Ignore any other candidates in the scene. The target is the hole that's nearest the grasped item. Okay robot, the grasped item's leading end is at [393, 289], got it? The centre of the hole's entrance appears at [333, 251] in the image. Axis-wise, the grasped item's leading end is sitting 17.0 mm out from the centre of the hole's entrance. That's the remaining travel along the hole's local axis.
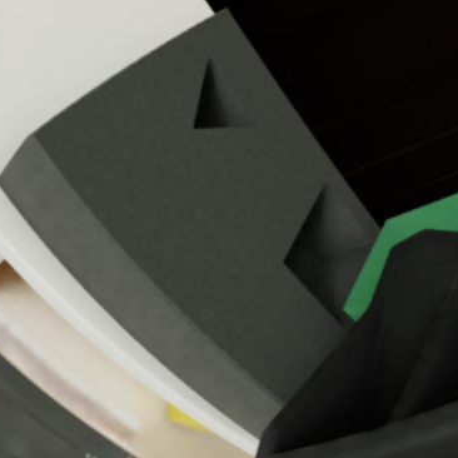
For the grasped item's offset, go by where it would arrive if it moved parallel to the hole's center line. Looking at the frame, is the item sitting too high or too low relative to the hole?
Too low

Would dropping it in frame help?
No

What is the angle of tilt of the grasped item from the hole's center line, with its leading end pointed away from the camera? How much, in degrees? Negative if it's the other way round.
10

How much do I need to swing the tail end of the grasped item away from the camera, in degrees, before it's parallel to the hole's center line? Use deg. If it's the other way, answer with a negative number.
10
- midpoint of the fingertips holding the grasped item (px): [439, 270]
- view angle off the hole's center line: 54°
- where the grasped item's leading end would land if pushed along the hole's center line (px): [349, 300]
